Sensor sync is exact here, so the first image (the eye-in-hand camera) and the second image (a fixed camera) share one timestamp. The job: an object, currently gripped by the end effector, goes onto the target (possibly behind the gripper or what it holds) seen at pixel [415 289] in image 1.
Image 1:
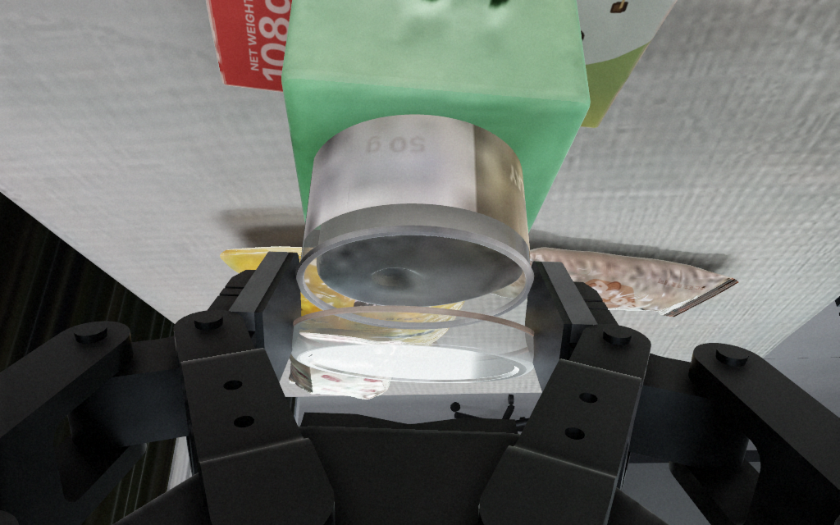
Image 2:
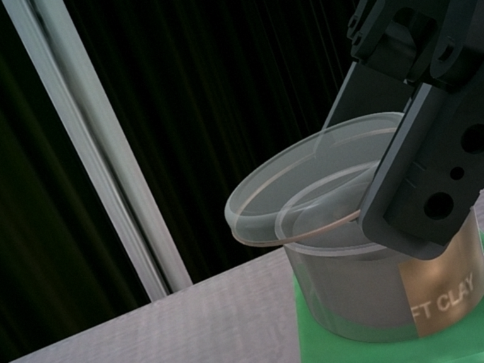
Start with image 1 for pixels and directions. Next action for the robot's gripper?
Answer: Swing the object's rear end 2° right and 8° to the near side, pivoting on its leading end. Shift the object 10.3 mm to the near side. Then guide it straight on.
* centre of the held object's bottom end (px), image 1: (414, 336)
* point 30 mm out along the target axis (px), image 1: (413, 409)
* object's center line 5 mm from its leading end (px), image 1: (413, 355)
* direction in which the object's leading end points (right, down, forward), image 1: [0.05, -0.95, 0.31]
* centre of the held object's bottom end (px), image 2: (325, 183)
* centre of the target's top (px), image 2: (365, 197)
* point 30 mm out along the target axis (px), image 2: (337, 105)
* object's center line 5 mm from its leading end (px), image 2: (317, 169)
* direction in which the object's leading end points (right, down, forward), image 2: [0.47, 0.84, 0.26]
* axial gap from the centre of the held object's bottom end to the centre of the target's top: 8.5 mm
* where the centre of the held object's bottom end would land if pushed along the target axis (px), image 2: (333, 208)
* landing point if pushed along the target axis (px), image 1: (415, 305)
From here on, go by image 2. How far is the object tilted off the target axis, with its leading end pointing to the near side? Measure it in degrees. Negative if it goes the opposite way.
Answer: +1
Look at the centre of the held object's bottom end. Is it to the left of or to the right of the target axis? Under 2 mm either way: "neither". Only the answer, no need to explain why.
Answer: left
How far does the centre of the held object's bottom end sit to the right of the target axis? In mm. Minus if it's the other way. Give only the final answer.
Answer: -10.3
